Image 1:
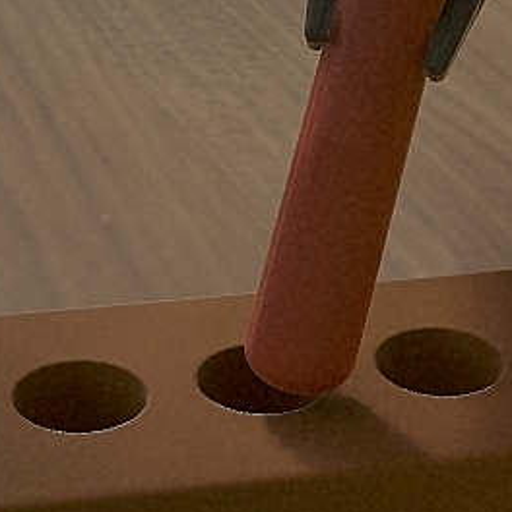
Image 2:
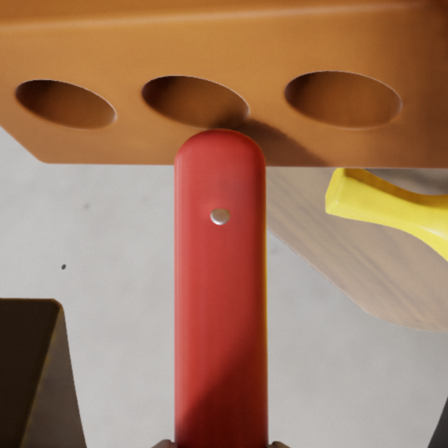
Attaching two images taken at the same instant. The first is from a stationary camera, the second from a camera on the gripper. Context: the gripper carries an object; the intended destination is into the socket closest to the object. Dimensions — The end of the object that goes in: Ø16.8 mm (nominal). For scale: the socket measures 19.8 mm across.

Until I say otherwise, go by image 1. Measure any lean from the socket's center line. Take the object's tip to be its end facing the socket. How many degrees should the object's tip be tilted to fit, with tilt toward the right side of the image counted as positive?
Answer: 10.0°

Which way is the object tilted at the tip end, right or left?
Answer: Left

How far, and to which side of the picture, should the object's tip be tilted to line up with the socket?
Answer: 10.0° to the right

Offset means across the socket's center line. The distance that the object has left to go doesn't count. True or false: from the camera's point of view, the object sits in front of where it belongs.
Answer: True

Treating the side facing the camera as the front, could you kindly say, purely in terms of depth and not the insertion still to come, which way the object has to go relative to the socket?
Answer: Toward the back

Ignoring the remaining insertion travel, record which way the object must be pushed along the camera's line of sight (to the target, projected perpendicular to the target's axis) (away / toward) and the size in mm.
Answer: Away, 5.6 mm

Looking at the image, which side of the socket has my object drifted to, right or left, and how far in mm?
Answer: Right, 4.4 mm

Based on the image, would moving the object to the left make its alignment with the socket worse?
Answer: No

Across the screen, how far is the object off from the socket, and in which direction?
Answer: 4.4 mm to the right
